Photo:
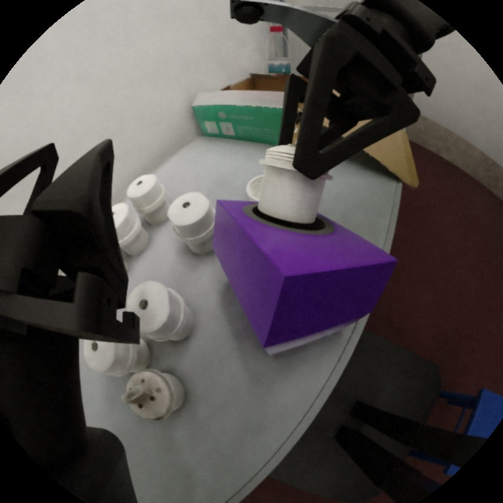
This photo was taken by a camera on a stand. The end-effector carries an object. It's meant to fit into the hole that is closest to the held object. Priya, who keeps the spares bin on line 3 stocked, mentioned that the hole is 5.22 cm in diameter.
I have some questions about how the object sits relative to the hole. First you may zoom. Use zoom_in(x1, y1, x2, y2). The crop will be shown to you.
zoom_in(200, 150, 340, 290)
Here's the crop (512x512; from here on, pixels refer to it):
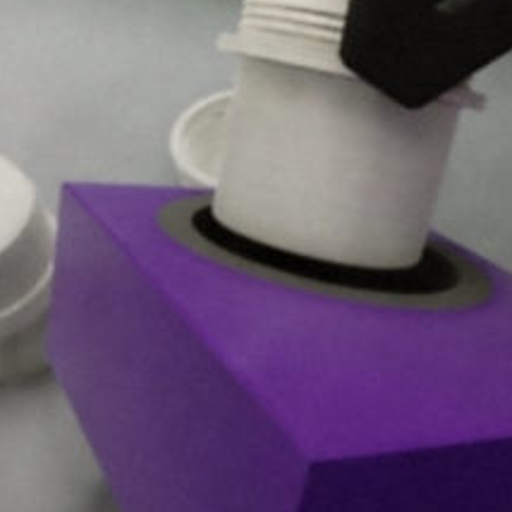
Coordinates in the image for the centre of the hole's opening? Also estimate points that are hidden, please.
(327, 241)
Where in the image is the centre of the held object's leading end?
(316, 234)
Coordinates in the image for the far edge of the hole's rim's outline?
(332, 213)
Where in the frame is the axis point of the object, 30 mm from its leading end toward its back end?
(351, 77)
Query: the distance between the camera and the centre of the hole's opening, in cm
14.5 cm
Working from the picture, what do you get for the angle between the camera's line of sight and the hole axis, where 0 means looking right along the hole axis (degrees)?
75.8 degrees
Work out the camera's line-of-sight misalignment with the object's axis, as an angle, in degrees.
77.8 degrees
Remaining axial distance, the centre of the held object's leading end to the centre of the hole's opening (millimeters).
1 mm
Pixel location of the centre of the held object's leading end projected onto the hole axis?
(328, 235)
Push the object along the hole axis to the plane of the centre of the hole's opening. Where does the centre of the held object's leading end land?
(314, 240)
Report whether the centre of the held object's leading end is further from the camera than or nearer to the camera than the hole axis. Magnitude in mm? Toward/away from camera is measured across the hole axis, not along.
Nearer, 1 mm
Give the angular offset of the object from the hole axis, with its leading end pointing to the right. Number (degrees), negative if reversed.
-1.0
